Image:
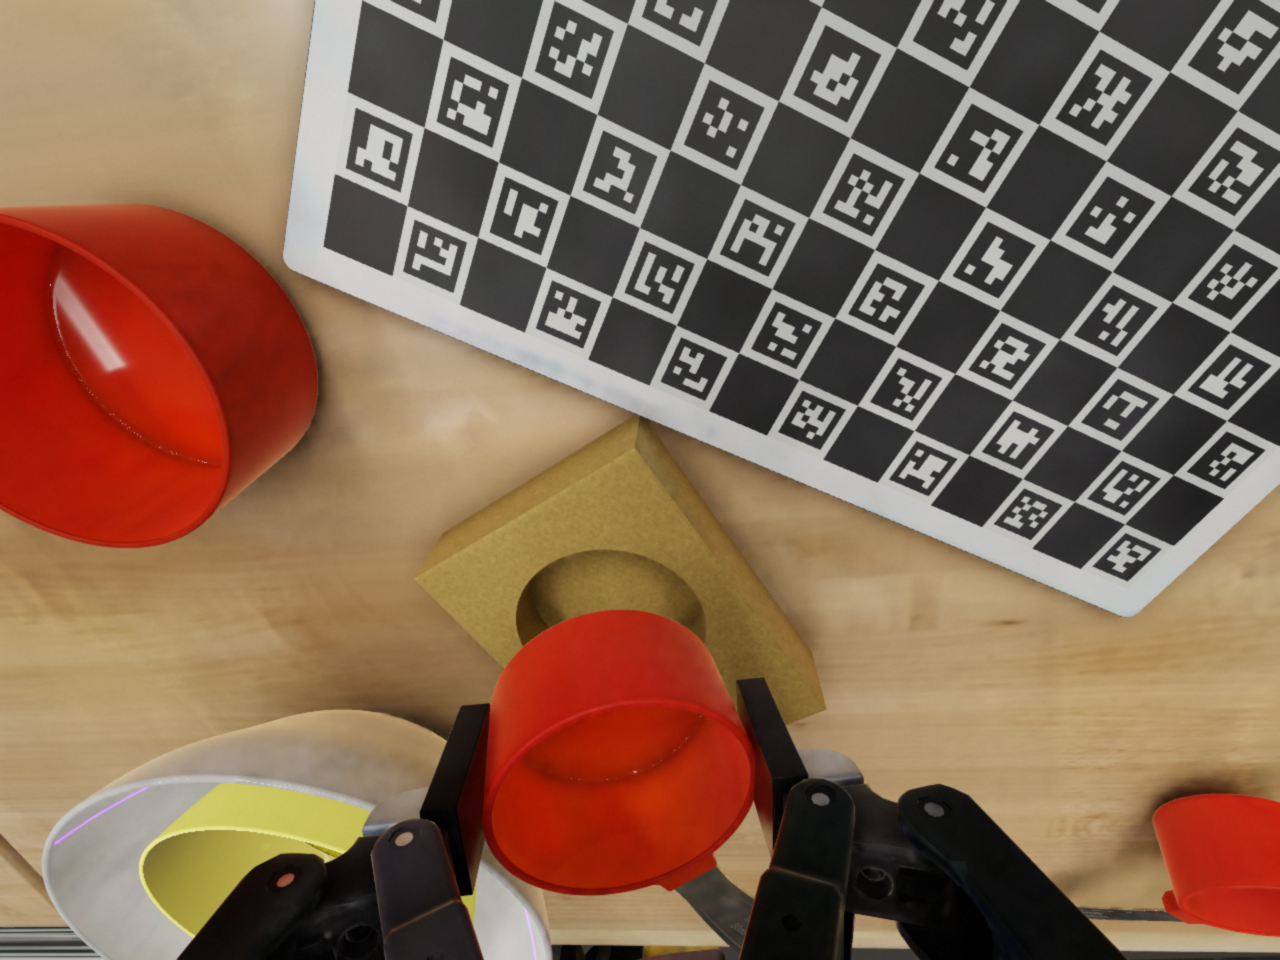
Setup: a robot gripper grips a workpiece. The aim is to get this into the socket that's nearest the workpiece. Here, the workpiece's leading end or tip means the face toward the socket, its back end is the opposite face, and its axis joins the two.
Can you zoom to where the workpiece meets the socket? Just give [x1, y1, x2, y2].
[360, 360, 940, 940]
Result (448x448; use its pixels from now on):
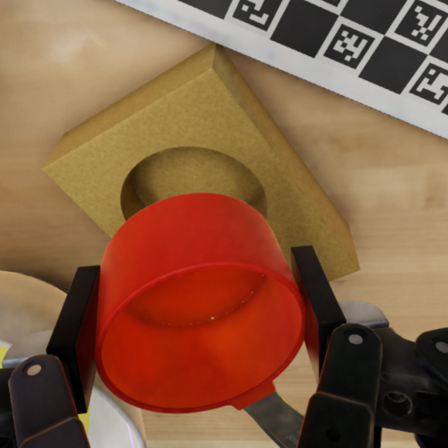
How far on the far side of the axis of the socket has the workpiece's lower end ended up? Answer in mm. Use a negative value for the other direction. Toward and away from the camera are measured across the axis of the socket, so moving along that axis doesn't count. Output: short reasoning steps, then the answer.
Leading end at x=190, y=260, socket at x=193, y=207
Gap along the axis ≈ 36.4 mm
Pushed straight in, it lands at x=199, y=192
Its miss has a component of 16.2 px to the near side
Scale that way ≈ 1.81 px/mm
Offset = 16.2 / 1.81 = 9.0 mm
Final answer: -9.0
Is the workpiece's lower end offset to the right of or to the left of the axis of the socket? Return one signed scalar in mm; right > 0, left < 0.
1.7
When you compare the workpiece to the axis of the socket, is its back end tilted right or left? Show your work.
Leading end at x=190, y=260
30 mm back along its center line: x=204, y=334
If it were straight, that would be at x=178, y=339
The difference has a component of 24.4 px right
At about 3.38 px/mm, that's 24.4 / 3.38 = 7.2 mm
Its back end leans asin(7.2 / 30) = 14° that way, so its leading end points left
Final answer: right
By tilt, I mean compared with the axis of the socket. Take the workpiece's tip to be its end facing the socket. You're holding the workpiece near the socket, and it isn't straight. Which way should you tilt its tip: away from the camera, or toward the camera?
toward
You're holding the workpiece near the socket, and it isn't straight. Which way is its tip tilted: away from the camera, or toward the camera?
away
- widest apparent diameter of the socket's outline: 147 px
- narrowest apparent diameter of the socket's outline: 113 px
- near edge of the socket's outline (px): x=202, y=147
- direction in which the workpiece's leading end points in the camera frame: [-0.19, -0.42, 0.89]
